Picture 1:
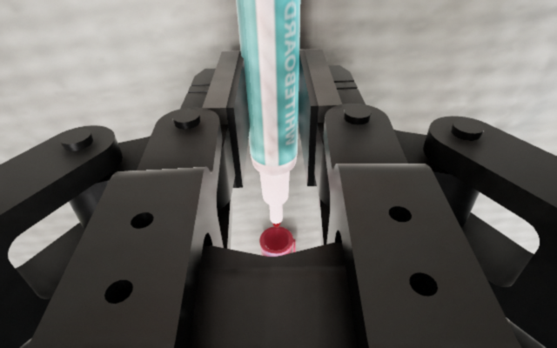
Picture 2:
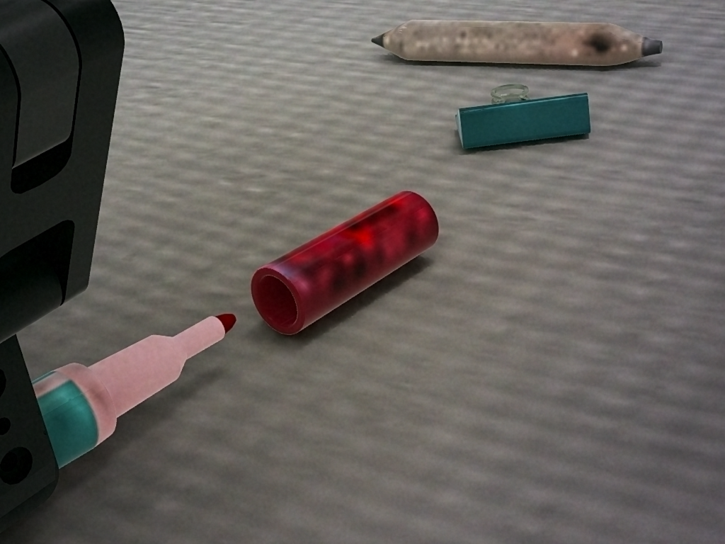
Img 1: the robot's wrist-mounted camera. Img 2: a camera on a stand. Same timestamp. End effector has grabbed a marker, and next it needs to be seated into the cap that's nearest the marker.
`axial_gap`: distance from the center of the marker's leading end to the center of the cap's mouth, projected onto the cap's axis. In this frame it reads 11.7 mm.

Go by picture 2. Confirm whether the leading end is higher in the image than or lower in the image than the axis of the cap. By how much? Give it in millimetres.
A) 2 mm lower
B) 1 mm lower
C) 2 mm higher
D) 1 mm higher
C
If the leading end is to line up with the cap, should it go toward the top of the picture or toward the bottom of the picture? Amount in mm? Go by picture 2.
2 mm down
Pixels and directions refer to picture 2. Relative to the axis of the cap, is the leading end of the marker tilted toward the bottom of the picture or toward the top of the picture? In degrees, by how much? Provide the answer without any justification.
0.5° down
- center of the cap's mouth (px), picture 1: (276, 239)
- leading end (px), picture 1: (276, 225)
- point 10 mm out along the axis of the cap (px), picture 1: (275, 225)
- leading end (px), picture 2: (233, 317)
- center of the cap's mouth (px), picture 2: (276, 301)
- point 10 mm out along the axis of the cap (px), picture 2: (241, 322)
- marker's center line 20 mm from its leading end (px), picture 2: (158, 360)
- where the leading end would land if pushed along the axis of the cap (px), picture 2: (273, 294)
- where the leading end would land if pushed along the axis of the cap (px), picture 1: (277, 242)
